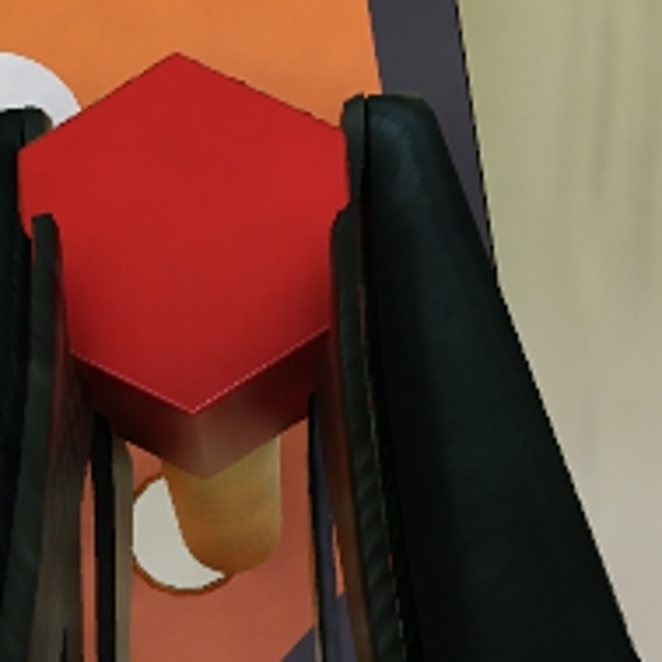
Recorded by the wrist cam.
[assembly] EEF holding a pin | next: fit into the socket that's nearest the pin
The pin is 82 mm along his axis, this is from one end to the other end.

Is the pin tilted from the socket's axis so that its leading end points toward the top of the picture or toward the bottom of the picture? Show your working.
Leading end at (231, 527)
50 mm back along its center line: (209, 387)
If it were straight, that would be at (233, 552)
The difference has a component of 165.1 px toward the top of the picture
At about 17.12 px/mm, that's 165.1 / 17.12 = 9.6 mm
Its back end leans asin(9.6 / 50) = 11° that way, so its leading end points toward the bottom of the picture
=> down

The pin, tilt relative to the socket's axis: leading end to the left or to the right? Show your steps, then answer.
Leading end at (231, 527)
50 mm back along its center line: (209, 387)
If it were straight, that would be at (233, 552)
The difference has a component of 24.1 px to the left
At about 17.15 px/mm, that's 24.1 / 17.15 = 1.4 mm
Its back end leans asin(1.4 / 50) = 2° that way, so its leading end points to the right
=> right

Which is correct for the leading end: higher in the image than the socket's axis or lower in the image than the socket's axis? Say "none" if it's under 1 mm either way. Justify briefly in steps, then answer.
Leading end at (231, 527), socket at (185, 531)
Gap along the axis ≈ 3.7 mm
Pushed straight in, it lands at (231, 525)
Its miss has a component of 6.1 px toward the top of the picture
Scale that way ≈ 12.3 px/mm
Offset = 6.1 / 12.3 = 0.5 mm
=> none

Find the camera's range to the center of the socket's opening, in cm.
19.0 cm
